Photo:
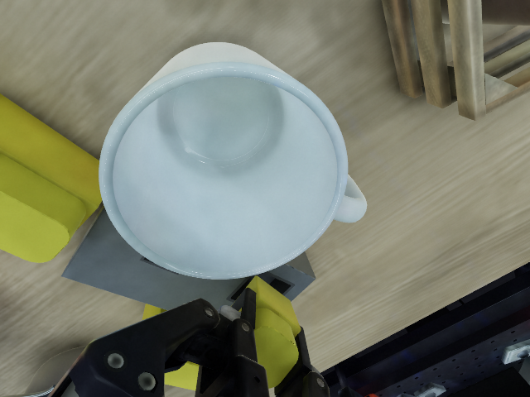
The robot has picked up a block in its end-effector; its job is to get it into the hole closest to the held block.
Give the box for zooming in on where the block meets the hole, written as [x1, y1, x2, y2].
[170, 197, 370, 397]
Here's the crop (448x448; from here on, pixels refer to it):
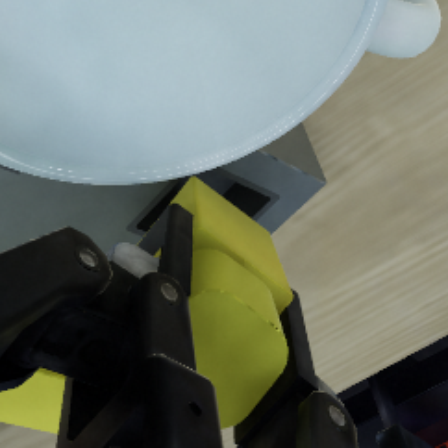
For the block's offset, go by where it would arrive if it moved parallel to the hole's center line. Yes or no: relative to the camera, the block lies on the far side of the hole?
No
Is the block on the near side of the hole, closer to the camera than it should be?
Yes
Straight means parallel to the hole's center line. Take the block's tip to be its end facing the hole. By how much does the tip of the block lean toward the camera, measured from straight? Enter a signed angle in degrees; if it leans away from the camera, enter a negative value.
-28°
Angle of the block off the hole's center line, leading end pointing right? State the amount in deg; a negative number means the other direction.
1
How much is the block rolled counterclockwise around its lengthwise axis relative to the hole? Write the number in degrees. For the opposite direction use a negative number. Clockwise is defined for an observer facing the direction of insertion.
-3
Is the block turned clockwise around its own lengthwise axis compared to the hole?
Yes
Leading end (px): (200, 243)
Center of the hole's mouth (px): (204, 212)
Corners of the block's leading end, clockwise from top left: (192, 174), (271, 233), (208, 311), (129, 254)
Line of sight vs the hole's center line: 50°
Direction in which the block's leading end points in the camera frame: [-0.08, -0.07, 0.99]
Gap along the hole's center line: 12.4 mm
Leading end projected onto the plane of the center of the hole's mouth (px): (195, 211)
